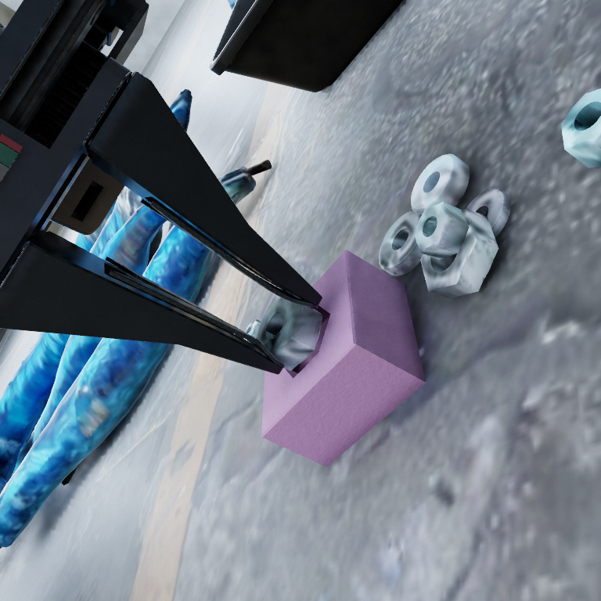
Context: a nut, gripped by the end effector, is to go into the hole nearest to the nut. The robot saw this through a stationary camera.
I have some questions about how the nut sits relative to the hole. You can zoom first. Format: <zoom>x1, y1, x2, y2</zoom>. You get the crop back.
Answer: <zoom>200, 250, 340, 390</zoom>
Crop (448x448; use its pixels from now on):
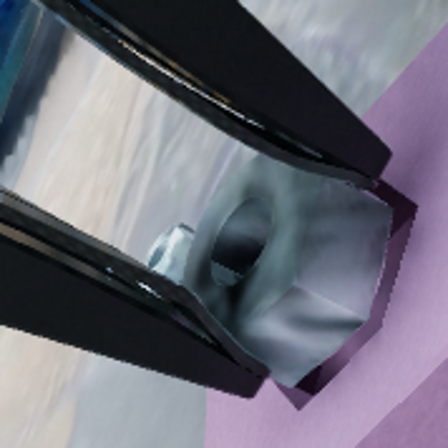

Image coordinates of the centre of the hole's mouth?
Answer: (338, 290)

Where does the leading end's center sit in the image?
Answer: (324, 282)

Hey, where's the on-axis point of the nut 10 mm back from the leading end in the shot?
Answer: (240, 241)

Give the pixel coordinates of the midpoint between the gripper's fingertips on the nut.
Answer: (281, 262)

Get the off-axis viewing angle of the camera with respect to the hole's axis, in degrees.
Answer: 67°

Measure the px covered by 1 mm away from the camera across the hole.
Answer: 4.2

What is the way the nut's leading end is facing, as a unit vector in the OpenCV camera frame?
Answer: [0.77, 0.41, 0.49]

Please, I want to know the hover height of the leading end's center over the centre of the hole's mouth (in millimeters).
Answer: 1.6 mm

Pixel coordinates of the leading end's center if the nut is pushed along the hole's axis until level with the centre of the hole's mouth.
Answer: (339, 290)

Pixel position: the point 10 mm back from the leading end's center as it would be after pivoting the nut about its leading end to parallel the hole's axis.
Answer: (236, 235)

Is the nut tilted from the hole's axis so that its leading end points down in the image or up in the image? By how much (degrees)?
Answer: up, 1°

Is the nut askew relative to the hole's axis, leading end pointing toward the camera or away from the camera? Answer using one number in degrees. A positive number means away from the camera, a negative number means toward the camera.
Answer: 8
